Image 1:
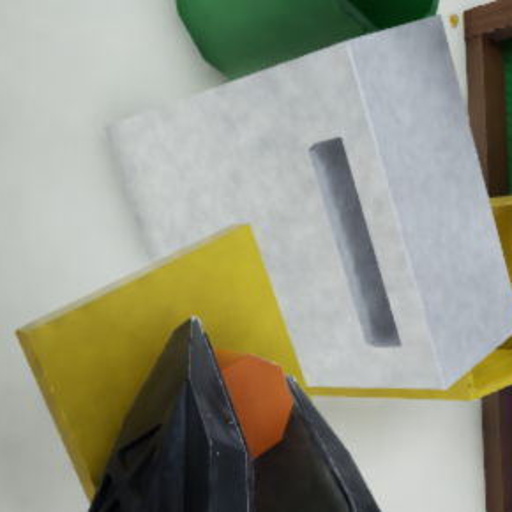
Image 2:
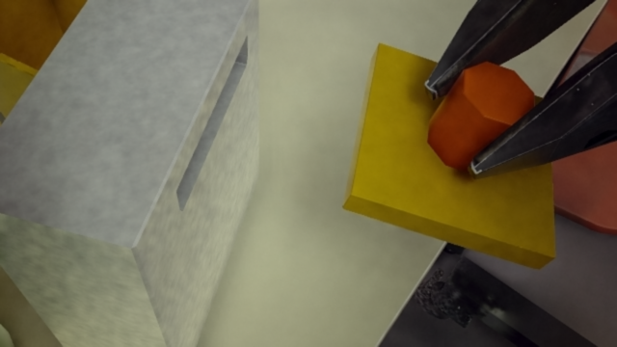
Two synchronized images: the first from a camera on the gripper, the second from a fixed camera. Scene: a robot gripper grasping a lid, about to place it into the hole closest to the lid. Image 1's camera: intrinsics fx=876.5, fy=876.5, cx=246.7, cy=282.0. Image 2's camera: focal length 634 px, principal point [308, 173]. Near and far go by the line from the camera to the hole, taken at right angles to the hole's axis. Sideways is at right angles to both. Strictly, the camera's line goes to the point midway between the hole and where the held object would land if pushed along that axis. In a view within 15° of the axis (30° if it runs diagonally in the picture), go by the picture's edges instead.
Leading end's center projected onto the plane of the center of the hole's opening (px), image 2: [225, 88]
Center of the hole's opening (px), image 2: [216, 119]
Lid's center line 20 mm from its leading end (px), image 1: [195, 382]
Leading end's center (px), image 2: [360, 121]
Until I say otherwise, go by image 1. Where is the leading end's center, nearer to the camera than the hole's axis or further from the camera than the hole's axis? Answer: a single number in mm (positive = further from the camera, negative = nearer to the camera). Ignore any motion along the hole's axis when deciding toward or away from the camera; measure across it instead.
-0.5
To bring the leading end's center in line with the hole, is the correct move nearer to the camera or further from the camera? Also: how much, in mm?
Further, 0.5 mm
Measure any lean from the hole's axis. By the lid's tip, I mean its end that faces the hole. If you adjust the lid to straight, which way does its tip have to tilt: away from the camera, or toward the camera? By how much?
Away from the camera, 11 degrees
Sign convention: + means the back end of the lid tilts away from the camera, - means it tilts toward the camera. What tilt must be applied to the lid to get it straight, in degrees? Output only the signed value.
-11
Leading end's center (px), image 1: [277, 334]
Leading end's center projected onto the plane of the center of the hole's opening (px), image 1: [374, 276]
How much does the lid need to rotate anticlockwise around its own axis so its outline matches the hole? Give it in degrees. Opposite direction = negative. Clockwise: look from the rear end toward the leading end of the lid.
1
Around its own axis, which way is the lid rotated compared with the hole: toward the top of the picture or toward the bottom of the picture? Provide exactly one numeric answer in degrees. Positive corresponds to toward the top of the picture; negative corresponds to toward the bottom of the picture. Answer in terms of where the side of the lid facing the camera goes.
-1
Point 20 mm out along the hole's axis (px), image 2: [299, 140]
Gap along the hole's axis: 32.4 mm
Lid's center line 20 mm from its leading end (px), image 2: [441, 147]
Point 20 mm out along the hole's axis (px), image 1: [296, 278]
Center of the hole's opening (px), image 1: [354, 246]
